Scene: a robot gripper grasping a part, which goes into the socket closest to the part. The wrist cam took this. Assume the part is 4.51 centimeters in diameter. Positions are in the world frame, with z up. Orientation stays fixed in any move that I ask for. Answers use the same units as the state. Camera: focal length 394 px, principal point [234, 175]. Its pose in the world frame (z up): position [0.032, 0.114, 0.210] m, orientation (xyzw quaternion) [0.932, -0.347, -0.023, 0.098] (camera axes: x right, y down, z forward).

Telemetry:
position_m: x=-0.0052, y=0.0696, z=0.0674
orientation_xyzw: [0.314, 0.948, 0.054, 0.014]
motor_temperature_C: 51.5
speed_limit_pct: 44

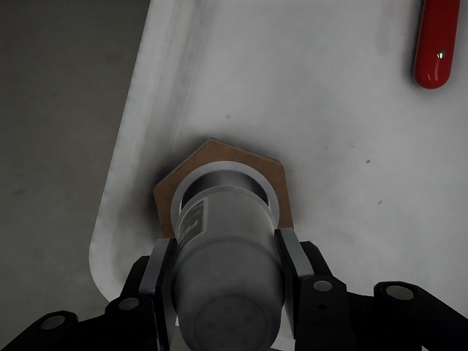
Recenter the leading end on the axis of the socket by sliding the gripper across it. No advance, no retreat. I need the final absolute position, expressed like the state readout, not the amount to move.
x=-0.0038, y=0.0717, z=0.0674
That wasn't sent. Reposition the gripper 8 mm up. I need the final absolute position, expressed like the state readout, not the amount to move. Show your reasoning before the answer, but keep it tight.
Now at x=-0.0052, y=0.0696, z=0.0674
Move by x=0.0000, y=0.0000, z=0.0080
x: -0.0052 + 0.0000 = -0.0052
y: 0.0696 + 0.0000 = 0.0696
z: 0.0674 + 0.0080 = 0.0754
Answer: x=-0.0052, y=0.0696, z=0.0754
